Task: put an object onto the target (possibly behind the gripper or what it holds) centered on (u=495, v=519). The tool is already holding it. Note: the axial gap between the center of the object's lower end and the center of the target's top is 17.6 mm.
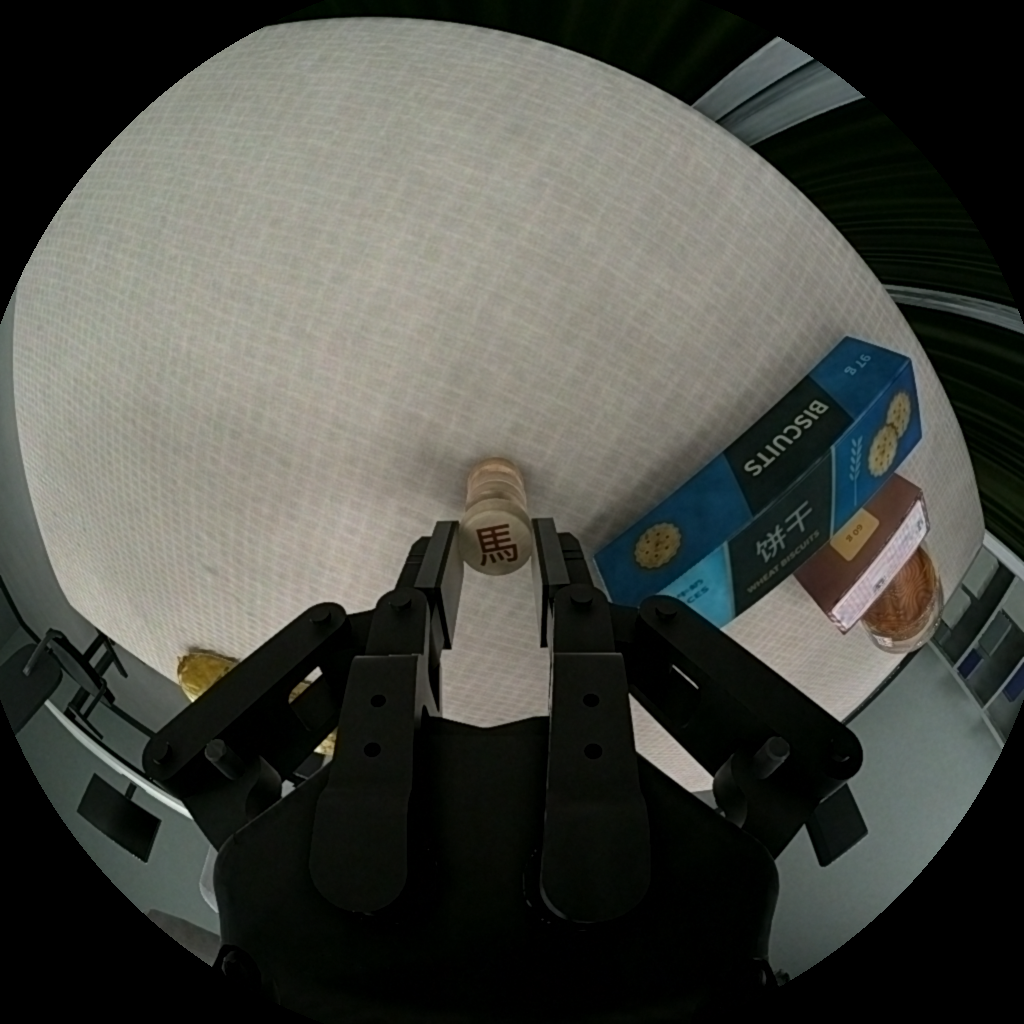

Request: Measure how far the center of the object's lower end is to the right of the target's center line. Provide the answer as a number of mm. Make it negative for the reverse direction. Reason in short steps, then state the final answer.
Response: Leading end at (496, 530), target at (495, 519)
Gap along the axis ≈ 17.6 mm
Pushed straight on, it lands at (496, 506)
Its miss has a component of 1.0 px right
Scale that way ≈ 2.59 px/mm
Offset = 1.0 / 2.59 = 0.4 mm
=> 0.4

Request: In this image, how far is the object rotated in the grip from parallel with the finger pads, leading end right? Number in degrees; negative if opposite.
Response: 0

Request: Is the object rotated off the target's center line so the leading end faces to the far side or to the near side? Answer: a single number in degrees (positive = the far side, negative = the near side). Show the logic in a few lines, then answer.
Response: If it were straight, the object would be seen about 31° from end-on
It's seen about 29° from end-on
Its back end leans 31 - 29 = 2° to the near side, so its leading end points to the far side
=> 2

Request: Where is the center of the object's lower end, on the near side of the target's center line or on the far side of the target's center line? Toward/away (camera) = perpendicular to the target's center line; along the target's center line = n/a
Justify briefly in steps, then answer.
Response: Leading end at (496, 530), target at (495, 519)
Gap along the axis ≈ 17.6 mm
Pushed straight on, it lands at (496, 506)
Its miss has a component of 13.1 px to the near side
Scale that way ≈ 2.28 px/mm
Offset = 13.1 / 2.28 = 5.7 mm
=> Near side
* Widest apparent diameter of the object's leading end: 71 px
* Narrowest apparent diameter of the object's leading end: 62 px
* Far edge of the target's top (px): (494, 545)
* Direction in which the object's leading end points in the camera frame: [-0.02, -0.44, 0.90]
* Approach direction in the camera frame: [-0.02, -0.48, 0.88]
